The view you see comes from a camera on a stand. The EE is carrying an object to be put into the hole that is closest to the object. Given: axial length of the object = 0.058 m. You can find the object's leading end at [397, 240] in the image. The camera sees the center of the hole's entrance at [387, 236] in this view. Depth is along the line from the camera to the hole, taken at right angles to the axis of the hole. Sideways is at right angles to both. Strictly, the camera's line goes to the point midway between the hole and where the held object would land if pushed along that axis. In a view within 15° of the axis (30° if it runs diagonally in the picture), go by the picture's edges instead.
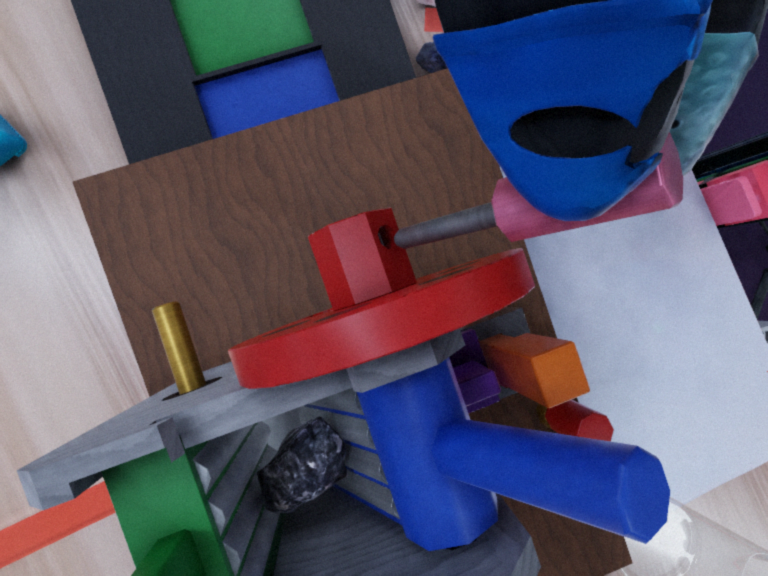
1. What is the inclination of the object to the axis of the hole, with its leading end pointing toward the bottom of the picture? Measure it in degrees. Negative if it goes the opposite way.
-6

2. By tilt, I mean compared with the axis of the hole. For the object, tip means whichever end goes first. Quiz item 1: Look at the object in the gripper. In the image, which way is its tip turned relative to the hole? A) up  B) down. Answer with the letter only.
A

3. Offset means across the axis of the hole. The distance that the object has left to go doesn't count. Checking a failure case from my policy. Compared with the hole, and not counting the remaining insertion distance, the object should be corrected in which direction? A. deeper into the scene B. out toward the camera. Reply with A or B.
B

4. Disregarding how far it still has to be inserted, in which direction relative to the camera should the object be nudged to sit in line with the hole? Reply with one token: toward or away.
toward
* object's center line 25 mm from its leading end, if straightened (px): [480, 205]
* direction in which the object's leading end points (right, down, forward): [-0.69, 0.11, 0.72]
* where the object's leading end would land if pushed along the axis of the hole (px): [395, 241]
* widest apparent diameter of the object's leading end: 19 px
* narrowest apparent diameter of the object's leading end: 13 px
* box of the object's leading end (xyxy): [391, 230, 404, 249]

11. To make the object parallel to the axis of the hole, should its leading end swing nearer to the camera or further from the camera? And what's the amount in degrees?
1 degree further

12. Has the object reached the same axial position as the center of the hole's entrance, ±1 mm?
yes
